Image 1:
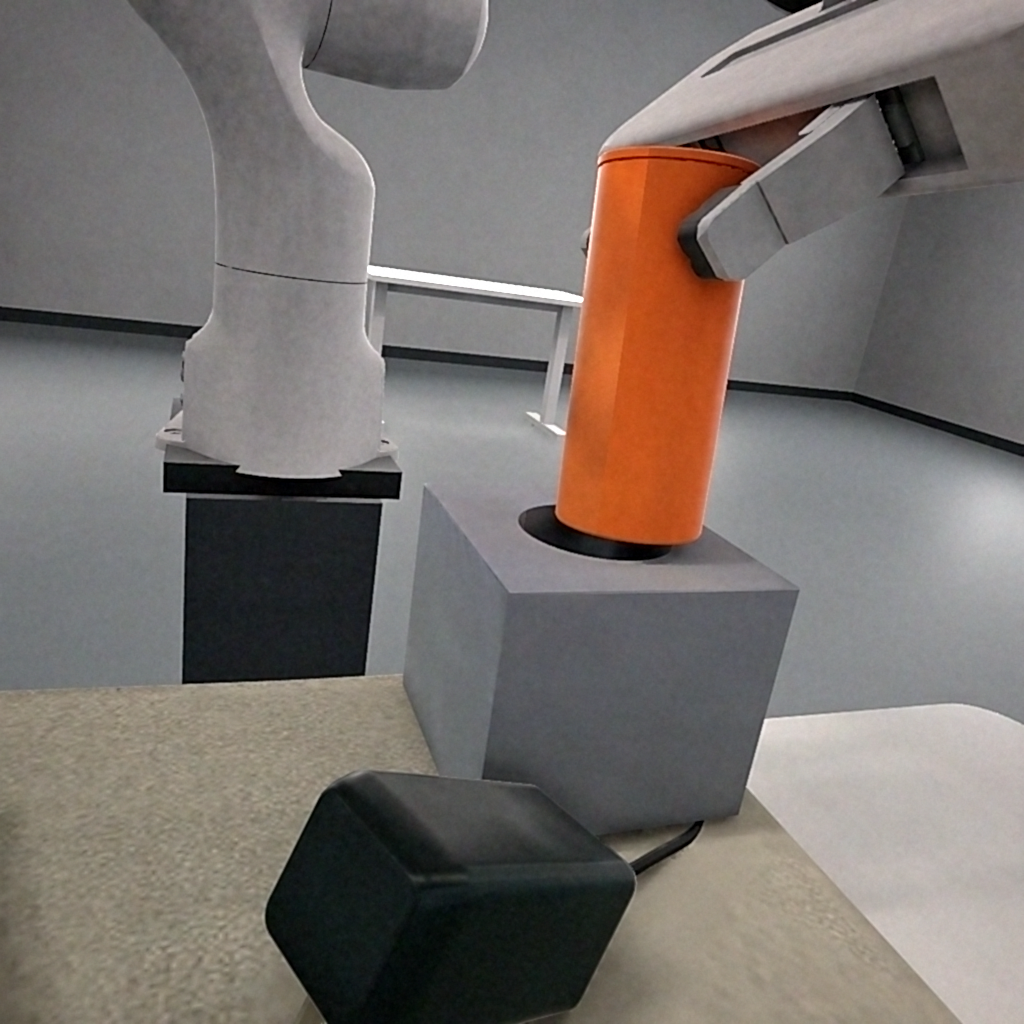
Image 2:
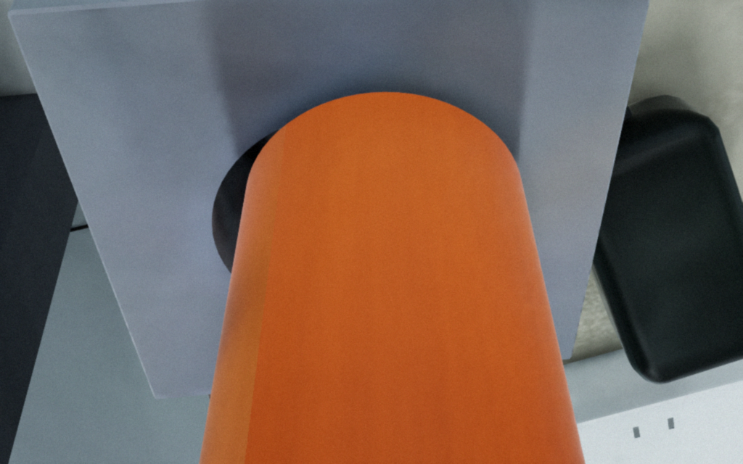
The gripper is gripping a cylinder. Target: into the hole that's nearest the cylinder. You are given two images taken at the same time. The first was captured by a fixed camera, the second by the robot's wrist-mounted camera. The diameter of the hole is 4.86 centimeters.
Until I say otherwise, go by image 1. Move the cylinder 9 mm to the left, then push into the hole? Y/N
No. Swing the cylinder's tail end 3° to the right and 4° toward the viewer, pivoting on its leading end. Then make that move, and slide it straight in.
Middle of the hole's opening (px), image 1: [595, 531]
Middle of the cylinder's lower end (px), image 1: [627, 523]
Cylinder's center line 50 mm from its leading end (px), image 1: [651, 362]
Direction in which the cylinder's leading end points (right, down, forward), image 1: [-0.11, 0.97, 0.23]
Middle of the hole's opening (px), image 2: [354, 225]
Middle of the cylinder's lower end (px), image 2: [384, 205]
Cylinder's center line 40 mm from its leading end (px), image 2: [389, 411]
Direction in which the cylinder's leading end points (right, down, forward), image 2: [-0.01, -0.68, 0.73]
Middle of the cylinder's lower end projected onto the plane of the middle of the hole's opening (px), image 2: [381, 188]
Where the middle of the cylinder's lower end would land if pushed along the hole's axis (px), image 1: [624, 537]
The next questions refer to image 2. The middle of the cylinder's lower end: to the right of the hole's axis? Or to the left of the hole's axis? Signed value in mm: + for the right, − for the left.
5
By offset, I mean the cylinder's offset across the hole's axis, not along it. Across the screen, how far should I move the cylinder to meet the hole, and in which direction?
5 mm to the left
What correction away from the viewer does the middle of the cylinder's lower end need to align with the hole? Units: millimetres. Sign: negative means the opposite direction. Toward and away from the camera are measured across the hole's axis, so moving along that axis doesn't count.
8
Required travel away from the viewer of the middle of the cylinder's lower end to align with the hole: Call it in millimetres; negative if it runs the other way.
8
